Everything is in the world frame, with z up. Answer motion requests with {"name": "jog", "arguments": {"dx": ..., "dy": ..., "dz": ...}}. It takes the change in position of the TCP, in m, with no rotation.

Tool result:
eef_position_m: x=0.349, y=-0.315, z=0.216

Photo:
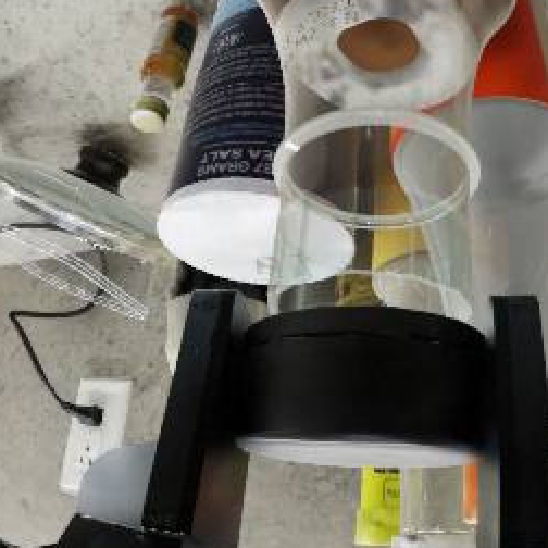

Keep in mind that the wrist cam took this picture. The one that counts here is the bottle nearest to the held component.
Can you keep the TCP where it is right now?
{"name": "jog", "arguments": {"dx": 0.000, "dy": 0.000, "dz": 0.000}}
